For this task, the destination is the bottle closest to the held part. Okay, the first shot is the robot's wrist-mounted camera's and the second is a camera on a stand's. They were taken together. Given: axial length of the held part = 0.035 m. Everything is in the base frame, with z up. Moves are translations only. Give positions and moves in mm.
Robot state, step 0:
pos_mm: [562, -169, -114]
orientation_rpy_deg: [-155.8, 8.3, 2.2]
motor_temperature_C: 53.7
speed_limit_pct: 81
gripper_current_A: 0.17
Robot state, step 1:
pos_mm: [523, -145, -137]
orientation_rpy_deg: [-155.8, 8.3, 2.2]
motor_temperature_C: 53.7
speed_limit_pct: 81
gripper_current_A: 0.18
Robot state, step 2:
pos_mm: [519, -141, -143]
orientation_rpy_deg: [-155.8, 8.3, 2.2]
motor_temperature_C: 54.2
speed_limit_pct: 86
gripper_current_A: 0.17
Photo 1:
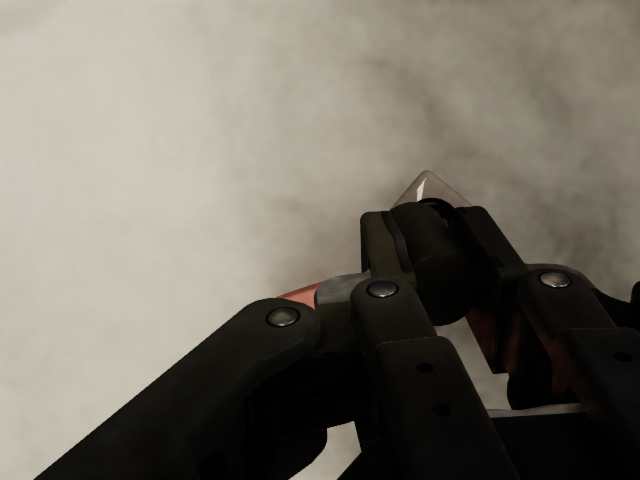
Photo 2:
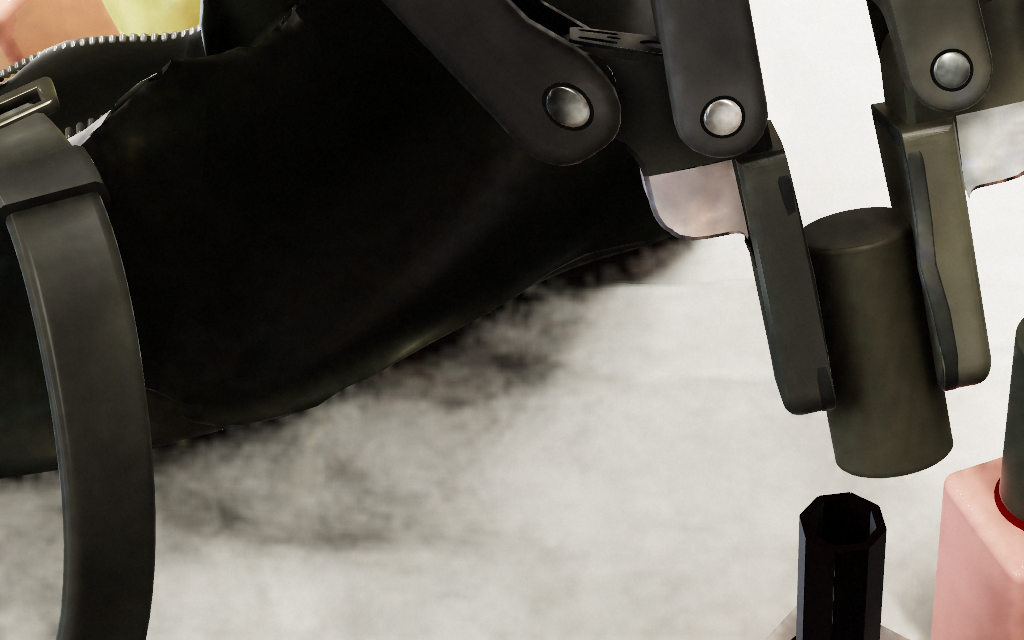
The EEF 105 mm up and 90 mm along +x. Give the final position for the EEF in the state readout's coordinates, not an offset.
[609, -141, -38]
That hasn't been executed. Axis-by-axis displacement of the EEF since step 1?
[-4, 4, -6]
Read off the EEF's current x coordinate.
519 mm
